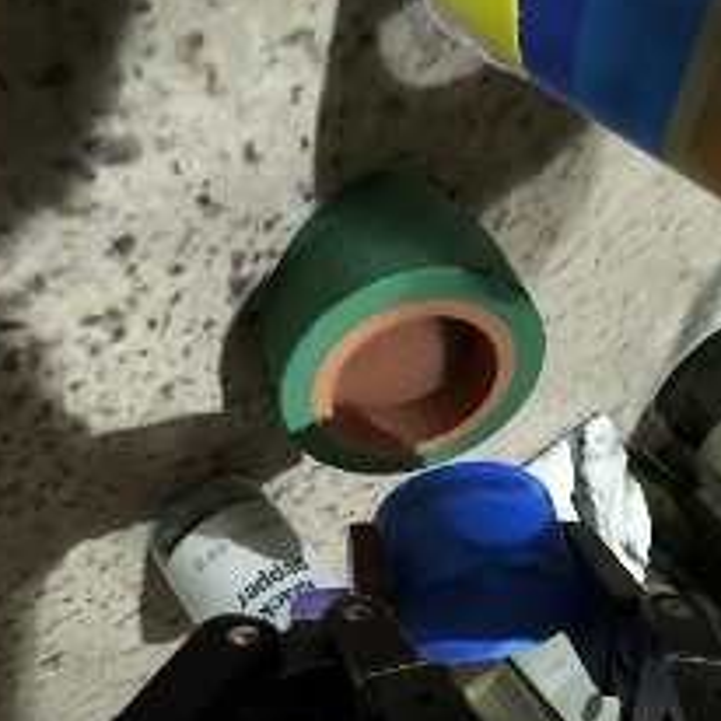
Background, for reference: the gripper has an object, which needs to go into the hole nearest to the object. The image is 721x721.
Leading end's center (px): [460, 516]
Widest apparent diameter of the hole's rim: 175 px
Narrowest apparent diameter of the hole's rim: 121 px
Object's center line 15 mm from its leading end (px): [471, 572]
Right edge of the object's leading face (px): [552, 494]
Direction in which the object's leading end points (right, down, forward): [-0.06, -0.78, 0.62]
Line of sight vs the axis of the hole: 47 deg
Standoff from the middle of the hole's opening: 33.2 mm
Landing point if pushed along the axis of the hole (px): [421, 415]
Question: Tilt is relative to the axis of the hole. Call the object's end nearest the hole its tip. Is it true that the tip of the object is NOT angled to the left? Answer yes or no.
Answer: yes
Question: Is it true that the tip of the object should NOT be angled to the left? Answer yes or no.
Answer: no
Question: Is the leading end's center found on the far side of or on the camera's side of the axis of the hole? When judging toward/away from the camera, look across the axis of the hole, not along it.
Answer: Far side
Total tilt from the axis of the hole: 8 deg
